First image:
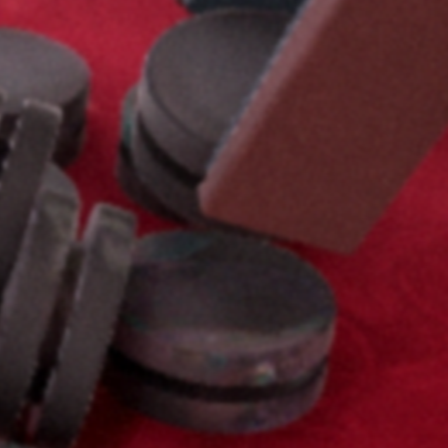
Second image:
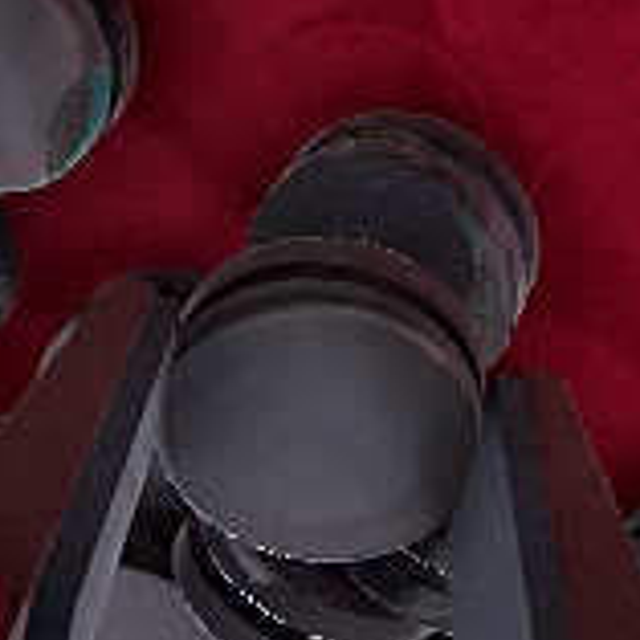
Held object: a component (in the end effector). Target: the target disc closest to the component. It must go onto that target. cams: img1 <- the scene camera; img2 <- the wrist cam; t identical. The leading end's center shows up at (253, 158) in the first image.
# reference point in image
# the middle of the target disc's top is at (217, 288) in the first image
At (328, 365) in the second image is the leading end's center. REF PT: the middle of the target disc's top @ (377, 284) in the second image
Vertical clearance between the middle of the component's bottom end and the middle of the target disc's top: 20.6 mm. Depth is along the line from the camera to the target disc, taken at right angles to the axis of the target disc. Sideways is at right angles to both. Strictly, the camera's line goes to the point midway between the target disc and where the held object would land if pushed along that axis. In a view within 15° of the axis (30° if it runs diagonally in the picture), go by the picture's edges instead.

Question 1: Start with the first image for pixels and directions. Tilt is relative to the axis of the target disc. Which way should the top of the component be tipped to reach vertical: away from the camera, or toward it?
away

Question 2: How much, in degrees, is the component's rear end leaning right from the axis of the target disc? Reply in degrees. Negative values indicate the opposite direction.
3
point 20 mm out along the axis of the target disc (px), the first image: (235, 160)
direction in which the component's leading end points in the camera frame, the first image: [-0.09, 0.75, 0.65]
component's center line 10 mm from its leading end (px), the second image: (317, 424)
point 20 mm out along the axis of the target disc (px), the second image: (323, 378)
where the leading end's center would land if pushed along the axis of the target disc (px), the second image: (384, 269)
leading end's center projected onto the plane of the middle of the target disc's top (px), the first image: (234, 290)
